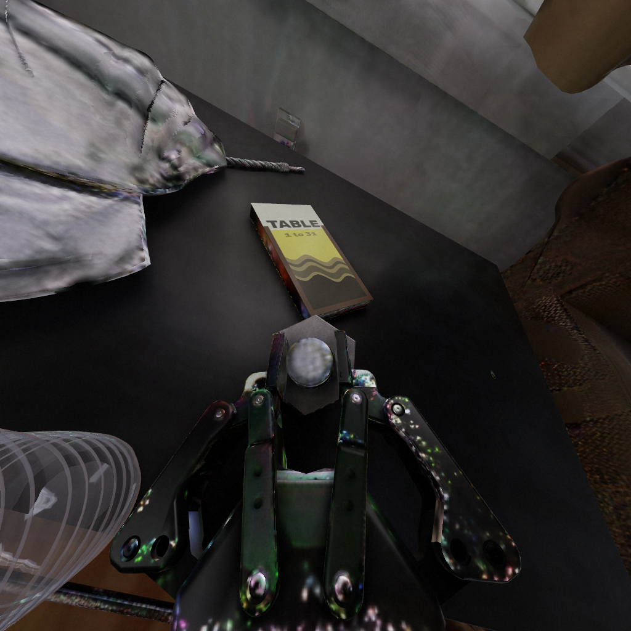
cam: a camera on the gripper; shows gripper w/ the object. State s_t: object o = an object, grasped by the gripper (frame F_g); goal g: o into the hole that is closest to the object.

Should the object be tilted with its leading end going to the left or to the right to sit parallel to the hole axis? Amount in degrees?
right, 1.6 degrees
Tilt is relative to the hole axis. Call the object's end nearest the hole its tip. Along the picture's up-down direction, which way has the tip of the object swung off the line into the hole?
Downward
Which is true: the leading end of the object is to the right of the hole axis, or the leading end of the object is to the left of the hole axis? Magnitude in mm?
right, 1.1 mm
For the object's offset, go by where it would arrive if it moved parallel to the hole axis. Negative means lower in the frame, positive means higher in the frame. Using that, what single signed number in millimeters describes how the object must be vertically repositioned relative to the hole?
+1.9 mm
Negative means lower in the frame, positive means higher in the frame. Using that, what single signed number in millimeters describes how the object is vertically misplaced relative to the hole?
-1.9 mm
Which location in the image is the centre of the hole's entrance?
(310, 362)
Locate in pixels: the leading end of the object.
(311, 364)
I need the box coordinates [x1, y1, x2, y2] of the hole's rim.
[286, 337, 335, 388]
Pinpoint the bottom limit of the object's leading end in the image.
(311, 389)
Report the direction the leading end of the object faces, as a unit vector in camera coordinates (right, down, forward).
[0.07, 0.35, 0.93]
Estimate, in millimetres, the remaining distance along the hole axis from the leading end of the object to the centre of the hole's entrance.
Unclear from nearly end-on: about 0 to 11 mm. A look from the side would settle it.
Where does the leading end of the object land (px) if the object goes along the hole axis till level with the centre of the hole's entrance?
(311, 364)
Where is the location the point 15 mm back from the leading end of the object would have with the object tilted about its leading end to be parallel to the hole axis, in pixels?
(308, 362)
